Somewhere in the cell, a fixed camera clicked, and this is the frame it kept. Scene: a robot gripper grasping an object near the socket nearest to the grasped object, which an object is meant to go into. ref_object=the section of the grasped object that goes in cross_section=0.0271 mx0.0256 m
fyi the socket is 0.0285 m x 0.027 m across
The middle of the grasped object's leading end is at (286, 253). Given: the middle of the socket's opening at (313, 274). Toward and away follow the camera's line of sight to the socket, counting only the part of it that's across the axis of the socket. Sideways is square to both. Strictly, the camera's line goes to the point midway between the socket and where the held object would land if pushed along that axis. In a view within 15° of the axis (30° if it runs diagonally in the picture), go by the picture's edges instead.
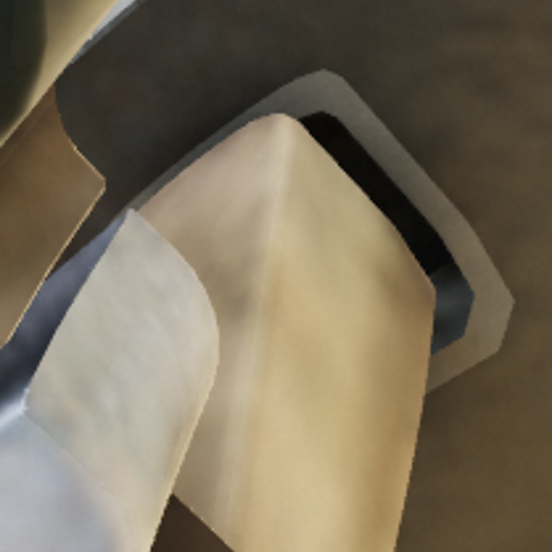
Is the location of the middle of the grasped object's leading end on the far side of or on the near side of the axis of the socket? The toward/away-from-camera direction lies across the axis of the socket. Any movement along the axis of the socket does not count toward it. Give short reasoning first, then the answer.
Leading end at (286, 253), socket at (313, 274)
Gap along the axis ≈ 1.4 mm
Pushed straight in, it lands at (289, 246)
Its miss has a component of 15.1 px to the near side
Scale that way ≈ 8.31 px/mm
Offset = 15.1 / 8.31 = 1.8 mm
So: Near side

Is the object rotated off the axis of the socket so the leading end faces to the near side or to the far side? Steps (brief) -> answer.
If it were straight, the object would be seen about 33° from end-on
It's seen about 30° from end-on
Its tail end leans 33 - 30 = 3° to the near side, so its leading end points to the far side
So: Far side

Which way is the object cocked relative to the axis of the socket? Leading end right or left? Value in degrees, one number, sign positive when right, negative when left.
-2

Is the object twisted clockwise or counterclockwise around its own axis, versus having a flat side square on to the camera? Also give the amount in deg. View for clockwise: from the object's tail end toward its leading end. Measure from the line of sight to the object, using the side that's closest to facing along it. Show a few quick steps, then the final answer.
Across its leading end, its midline runs from (197, 156) to (371, 345)
Square to the camera, that would run from (163, 205) to (409, 301)
So it's rolled about 29° clockwise
So: Clockwise, 29°
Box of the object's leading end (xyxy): [154, 118, 420, 374]
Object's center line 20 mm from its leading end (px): (245, 359)
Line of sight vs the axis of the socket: 33°
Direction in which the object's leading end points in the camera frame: [0.15, -0.44, 0.88]
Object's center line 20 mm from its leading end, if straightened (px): (232, 365)
